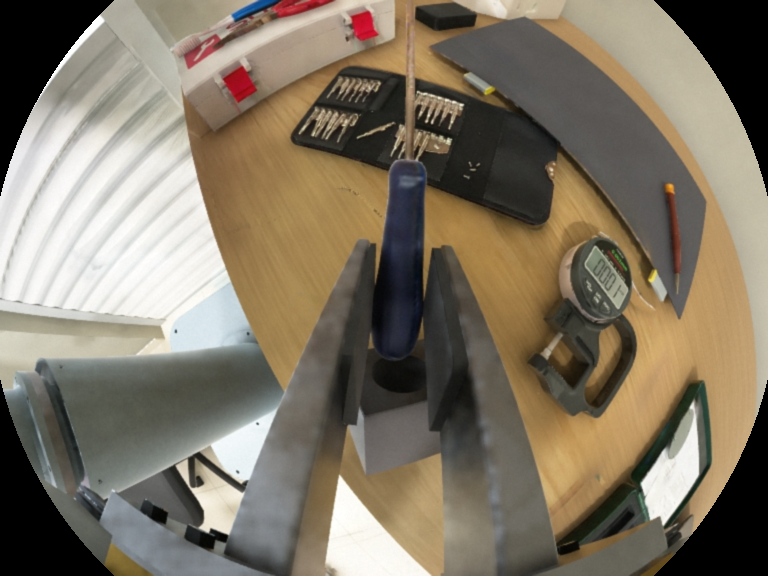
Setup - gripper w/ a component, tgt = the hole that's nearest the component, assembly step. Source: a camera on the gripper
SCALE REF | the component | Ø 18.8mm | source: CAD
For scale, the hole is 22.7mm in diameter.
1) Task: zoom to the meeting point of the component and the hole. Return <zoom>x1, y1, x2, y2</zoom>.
<zoom>270, 160, 550, 440</zoom>
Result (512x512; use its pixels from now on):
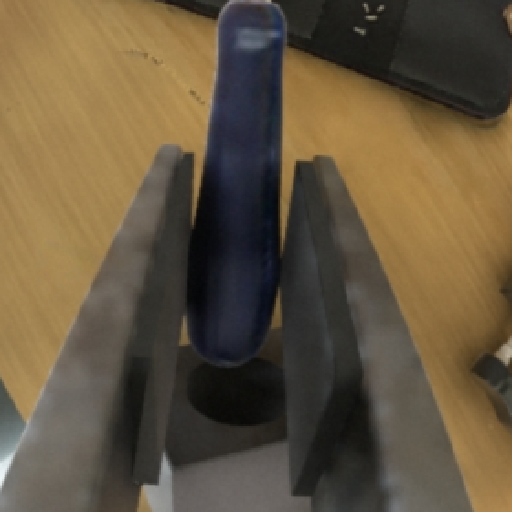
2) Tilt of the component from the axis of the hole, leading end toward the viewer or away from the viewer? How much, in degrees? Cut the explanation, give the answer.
6° toward
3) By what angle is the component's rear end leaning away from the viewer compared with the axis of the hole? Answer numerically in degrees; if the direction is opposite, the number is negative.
6
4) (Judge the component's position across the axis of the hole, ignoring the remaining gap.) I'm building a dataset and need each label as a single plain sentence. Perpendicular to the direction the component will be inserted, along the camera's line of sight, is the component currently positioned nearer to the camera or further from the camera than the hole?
It is positioned further from the camera.
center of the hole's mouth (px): (240, 387)
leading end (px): (225, 356)
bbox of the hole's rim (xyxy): [185, 355, 295, 426]
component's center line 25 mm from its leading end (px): (233, 244)
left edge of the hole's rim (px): (185, 383)
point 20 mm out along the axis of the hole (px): (247, 304)
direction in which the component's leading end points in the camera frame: [-0.05, 0.96, 0.28]
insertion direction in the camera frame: [-0.03, 0.92, 0.38]
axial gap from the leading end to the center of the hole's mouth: 2.9 mm
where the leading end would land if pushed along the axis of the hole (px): (224, 367)
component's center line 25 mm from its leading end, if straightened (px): (230, 249)
